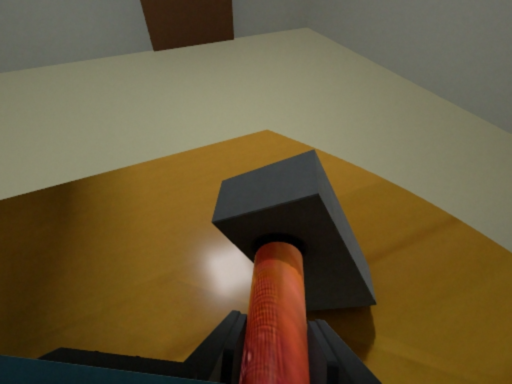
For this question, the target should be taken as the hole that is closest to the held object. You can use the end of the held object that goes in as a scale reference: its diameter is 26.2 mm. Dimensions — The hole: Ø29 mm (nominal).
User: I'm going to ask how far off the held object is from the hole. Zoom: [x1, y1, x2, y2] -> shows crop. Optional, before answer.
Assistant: [130, 124, 390, 384]
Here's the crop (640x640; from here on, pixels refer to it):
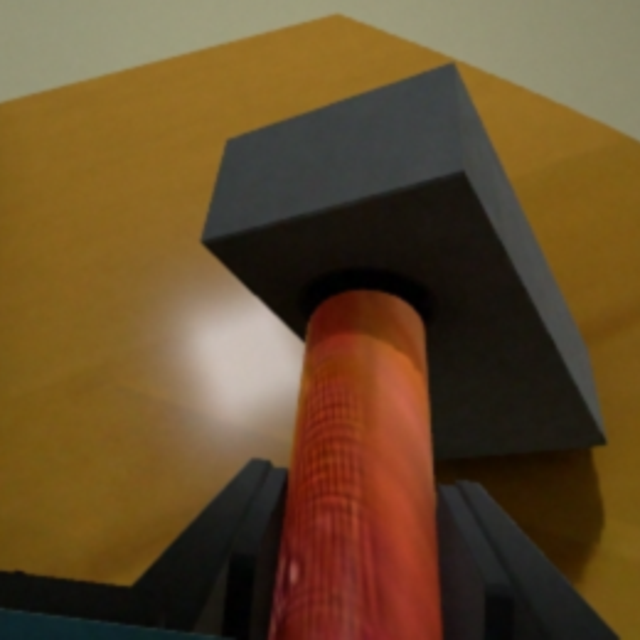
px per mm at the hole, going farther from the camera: 2.4
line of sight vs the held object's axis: 48°
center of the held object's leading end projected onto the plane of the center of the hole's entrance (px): (366, 317)
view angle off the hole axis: 59°
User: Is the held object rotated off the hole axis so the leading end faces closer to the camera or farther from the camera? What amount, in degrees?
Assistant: 13° farther
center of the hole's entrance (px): (367, 307)
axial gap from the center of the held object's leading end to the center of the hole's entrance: 3.4 mm
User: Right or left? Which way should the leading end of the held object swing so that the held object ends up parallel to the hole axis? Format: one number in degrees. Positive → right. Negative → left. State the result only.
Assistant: 1
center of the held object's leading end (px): (365, 330)
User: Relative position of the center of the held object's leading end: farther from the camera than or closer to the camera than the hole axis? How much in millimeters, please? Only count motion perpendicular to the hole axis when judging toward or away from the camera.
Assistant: 4.3 mm farther
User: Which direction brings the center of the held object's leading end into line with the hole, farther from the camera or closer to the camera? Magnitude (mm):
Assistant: 4.3 mm closer
